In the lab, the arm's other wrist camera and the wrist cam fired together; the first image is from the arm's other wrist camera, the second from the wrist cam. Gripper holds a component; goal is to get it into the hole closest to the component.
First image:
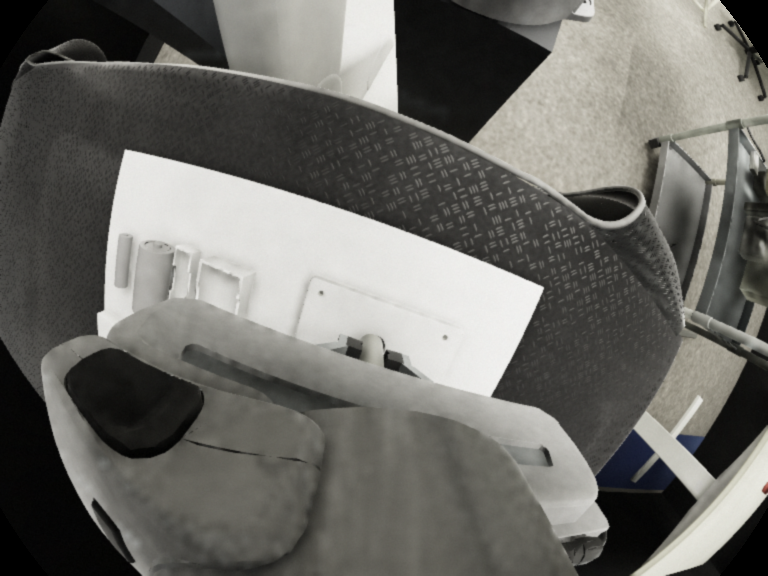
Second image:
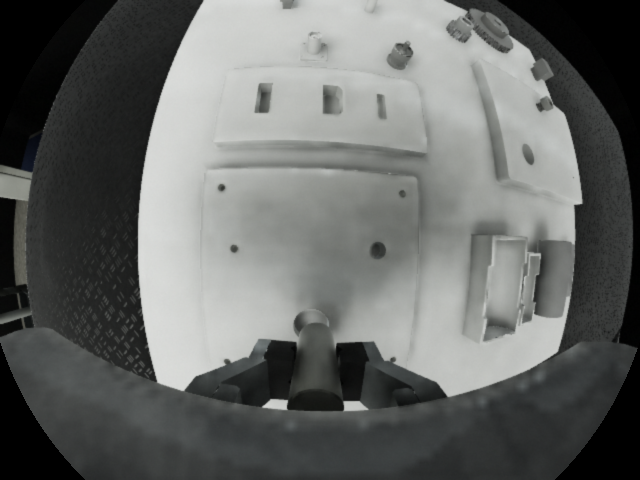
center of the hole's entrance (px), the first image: [372, 346]
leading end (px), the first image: [370, 344]
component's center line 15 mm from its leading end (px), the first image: [370, 353]
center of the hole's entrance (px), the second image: [311, 325]
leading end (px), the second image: [316, 337]
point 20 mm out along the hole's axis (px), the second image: [313, 343]
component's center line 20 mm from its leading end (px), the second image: [316, 359]
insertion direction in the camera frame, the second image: [-0.09, -0.01, 1.00]
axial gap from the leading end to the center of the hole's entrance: 6.6 mm
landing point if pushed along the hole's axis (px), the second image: [315, 332]
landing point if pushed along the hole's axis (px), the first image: [371, 341]
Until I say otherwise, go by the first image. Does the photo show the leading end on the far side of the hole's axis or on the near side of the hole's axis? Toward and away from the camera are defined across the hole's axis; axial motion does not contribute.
near side
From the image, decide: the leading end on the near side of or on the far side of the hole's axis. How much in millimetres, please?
near side, 3.7 mm
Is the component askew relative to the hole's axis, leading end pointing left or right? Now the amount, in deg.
left, 5 deg
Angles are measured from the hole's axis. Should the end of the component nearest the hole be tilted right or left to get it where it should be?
right
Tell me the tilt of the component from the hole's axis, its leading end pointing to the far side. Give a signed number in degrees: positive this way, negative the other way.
2
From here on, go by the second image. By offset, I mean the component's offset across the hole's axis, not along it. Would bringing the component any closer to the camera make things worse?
No
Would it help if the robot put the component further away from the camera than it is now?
No
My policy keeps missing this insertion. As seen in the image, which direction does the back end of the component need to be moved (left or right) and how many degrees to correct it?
Right, 5 degrees
